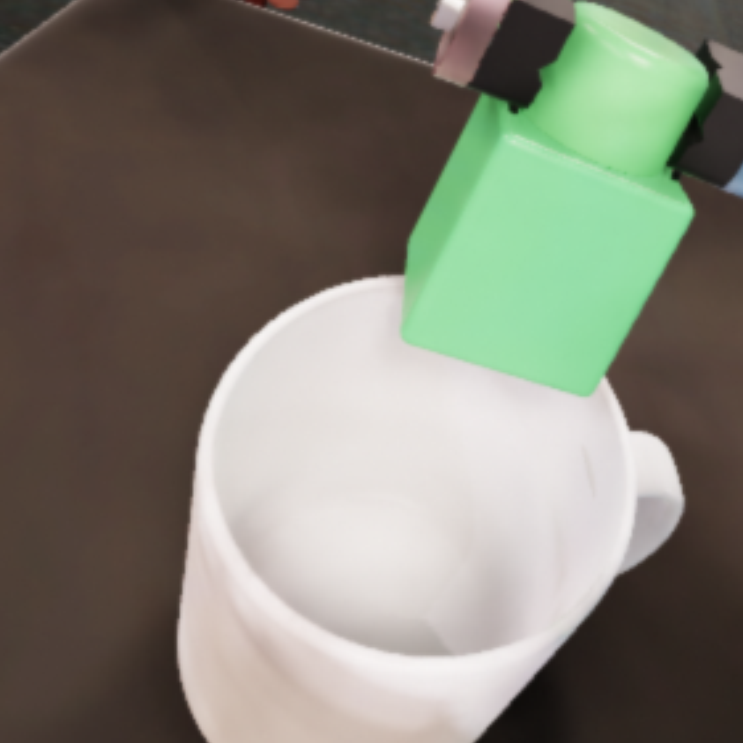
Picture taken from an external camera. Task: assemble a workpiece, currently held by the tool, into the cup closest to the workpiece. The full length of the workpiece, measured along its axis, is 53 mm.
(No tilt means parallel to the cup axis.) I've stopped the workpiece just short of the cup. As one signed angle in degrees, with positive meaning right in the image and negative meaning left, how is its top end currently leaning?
3°

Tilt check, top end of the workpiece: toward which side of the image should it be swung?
Left

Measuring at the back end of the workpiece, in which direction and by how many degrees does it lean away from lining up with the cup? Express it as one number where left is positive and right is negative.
-3°

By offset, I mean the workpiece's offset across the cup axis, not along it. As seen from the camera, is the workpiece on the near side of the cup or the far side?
far

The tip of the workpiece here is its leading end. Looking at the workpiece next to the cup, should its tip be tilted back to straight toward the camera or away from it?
Its tip should be tilted back away from the camera.
